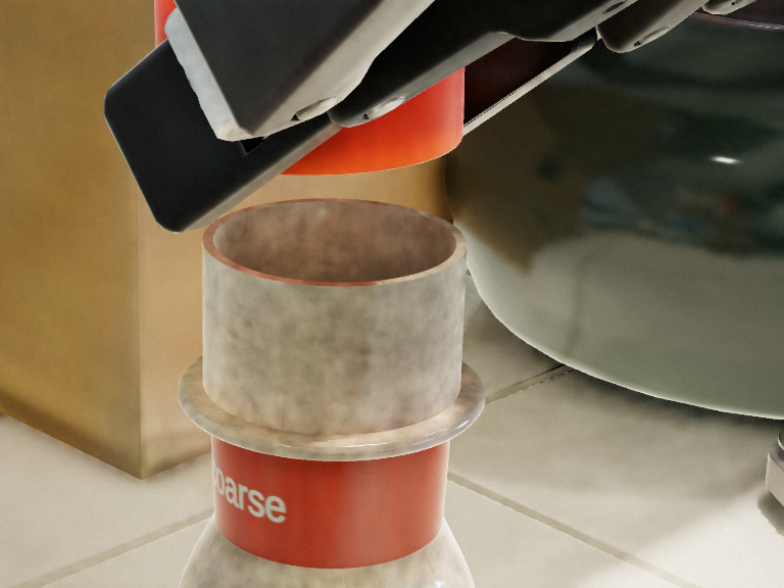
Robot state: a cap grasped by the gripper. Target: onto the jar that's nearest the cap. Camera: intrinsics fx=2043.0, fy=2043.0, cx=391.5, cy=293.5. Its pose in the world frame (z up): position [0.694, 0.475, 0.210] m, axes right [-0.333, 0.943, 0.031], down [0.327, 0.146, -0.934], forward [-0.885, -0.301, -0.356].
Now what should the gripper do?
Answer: Shift the cap 3.7 mm to the right and 1.1 mm toward the viewer. Then guide it straight on.

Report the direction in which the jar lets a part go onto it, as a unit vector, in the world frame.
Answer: [0.00, 0.00, -1.00]

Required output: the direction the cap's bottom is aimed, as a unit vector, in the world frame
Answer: [0.02, 0.03, -1.00]

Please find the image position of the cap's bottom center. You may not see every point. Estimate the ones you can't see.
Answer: (311, 135)

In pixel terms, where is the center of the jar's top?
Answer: (335, 239)

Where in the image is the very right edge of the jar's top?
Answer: (468, 242)

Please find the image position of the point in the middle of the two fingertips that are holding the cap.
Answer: (264, 139)

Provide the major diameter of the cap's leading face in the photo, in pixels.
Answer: 304

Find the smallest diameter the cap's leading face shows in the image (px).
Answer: 78

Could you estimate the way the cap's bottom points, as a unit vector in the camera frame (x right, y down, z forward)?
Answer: [-0.01, 0.94, 0.33]

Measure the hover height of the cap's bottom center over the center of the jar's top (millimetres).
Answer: 15.0

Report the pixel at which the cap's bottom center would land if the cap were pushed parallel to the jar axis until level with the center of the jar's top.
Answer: (309, 236)
